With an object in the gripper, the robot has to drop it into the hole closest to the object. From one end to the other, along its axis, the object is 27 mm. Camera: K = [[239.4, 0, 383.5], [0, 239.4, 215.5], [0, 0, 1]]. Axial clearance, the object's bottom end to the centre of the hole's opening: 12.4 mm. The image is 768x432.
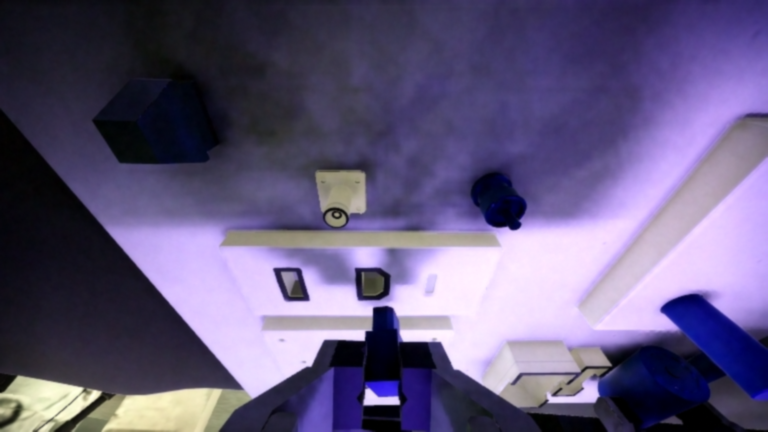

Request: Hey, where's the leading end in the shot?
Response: (387, 315)

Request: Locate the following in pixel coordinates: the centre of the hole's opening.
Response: (372, 285)

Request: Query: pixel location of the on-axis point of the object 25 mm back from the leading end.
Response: (387, 383)

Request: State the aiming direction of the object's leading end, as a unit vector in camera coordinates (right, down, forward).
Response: [0.01, -0.67, 0.74]

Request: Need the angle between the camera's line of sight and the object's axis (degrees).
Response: 65°

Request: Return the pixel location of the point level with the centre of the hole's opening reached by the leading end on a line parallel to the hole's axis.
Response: (386, 291)

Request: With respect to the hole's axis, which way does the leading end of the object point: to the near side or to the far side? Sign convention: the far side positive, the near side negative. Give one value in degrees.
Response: -6

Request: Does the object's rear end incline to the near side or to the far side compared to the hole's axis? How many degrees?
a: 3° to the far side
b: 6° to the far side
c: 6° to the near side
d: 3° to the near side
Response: b

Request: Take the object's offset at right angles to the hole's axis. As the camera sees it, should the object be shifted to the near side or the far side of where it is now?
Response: the near side

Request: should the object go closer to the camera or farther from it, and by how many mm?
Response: closer to the camera, 4.7 mm

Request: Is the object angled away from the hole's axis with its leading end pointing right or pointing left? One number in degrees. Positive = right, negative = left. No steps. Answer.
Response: 1

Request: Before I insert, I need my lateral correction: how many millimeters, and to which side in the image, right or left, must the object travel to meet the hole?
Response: 6.4 mm, left

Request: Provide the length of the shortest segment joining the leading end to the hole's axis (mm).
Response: 8.0 mm
